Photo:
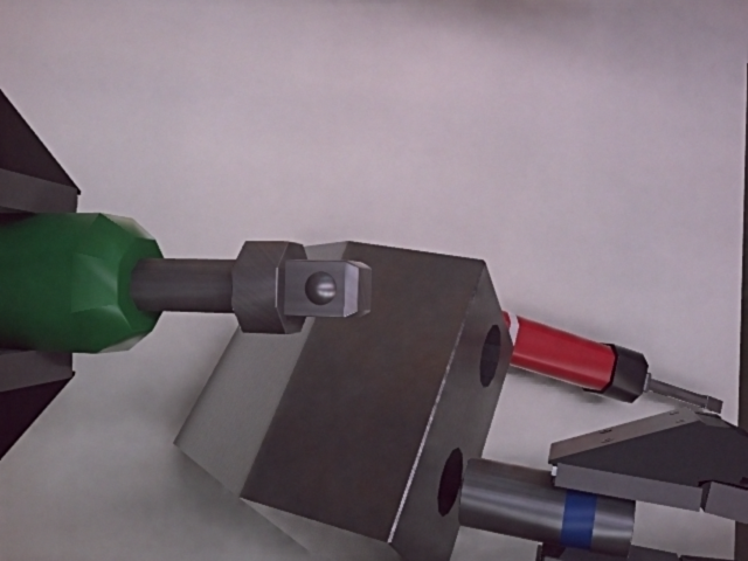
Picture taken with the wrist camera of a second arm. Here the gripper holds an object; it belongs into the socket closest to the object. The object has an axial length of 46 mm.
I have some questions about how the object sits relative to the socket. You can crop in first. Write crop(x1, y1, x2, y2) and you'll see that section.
crop(380, 231, 710, 561)
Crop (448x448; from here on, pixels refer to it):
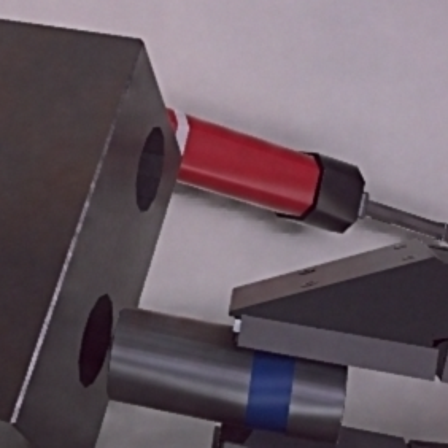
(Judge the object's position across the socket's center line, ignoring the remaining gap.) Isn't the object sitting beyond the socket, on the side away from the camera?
No
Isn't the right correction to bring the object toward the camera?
No
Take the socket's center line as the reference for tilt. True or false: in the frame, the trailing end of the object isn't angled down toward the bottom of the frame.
True
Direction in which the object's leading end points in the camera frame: [-0.96, -0.13, 0.26]
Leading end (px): (116,352)
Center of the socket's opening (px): (96,340)
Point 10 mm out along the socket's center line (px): (140,352)
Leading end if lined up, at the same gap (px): (123,347)
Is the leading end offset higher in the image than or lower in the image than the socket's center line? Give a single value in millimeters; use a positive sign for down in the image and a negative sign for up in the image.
1.3
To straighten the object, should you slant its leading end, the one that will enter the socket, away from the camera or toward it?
away
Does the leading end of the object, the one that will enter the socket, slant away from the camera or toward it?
toward
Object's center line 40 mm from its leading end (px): (311,390)
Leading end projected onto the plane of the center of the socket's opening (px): (88,344)
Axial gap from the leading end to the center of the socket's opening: 6.1 mm
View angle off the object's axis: 83°
